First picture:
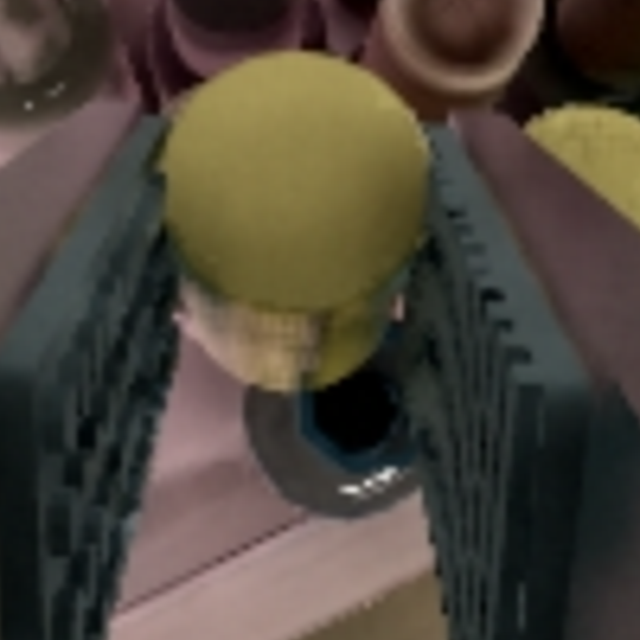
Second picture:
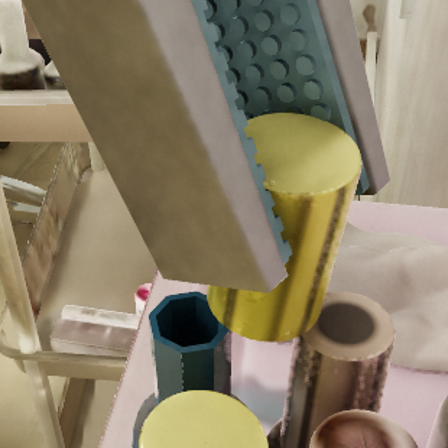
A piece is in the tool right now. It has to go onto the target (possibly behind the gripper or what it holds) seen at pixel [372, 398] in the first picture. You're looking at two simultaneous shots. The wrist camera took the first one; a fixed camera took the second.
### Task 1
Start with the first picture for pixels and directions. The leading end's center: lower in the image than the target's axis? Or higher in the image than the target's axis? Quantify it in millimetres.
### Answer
11 mm higher
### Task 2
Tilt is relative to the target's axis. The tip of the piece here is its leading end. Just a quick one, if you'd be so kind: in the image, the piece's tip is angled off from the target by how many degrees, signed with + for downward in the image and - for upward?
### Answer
+6°
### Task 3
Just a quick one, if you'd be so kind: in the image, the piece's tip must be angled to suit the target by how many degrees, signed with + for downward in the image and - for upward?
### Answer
-6°
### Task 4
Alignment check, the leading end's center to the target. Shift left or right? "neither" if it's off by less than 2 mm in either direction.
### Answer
right
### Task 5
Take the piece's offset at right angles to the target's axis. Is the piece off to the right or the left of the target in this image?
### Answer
The left
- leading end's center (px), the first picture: (290, 288)
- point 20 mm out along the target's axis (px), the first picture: (390, 388)
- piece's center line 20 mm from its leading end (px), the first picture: (293, 234)
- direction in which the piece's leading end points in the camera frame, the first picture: [-0.04, 0.16, 0.99]
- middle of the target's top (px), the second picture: (189, 320)
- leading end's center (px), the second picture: (263, 298)
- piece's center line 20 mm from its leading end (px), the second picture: (278, 221)
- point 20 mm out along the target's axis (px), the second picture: (186, 244)
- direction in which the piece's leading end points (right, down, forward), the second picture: [0.03, 0.70, 0.71]
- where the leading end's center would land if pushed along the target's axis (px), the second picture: (261, 319)
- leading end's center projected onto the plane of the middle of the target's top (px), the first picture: (289, 295)
